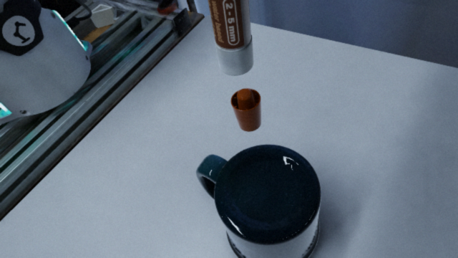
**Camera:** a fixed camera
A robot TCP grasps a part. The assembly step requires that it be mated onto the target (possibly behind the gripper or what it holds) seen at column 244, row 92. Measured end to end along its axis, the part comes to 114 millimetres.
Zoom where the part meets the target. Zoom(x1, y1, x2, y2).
zoom(150, 10, 290, 150)
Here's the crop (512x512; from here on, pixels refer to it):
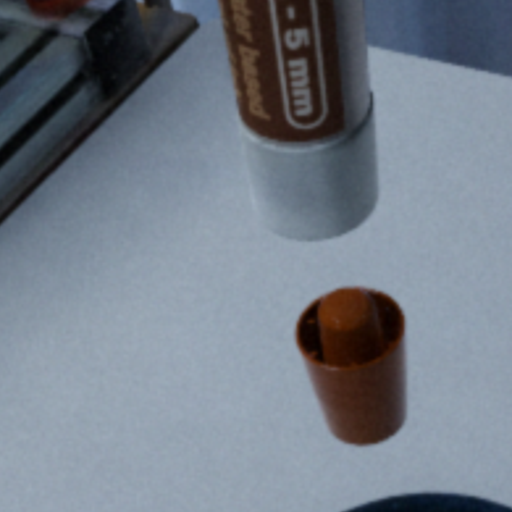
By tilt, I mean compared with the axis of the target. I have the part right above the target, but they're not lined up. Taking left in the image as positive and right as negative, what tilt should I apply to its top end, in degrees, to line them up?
3°
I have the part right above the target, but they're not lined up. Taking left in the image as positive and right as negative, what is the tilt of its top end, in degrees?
-3°
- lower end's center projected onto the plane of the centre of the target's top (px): [338, 309]
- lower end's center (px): [315, 196]
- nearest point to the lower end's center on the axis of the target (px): [324, 190]
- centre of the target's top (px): [345, 303]
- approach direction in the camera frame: [0.17, 0.60, 0.78]
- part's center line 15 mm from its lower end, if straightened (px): [298, 109]
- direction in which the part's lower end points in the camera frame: [0.11, 0.58, 0.81]
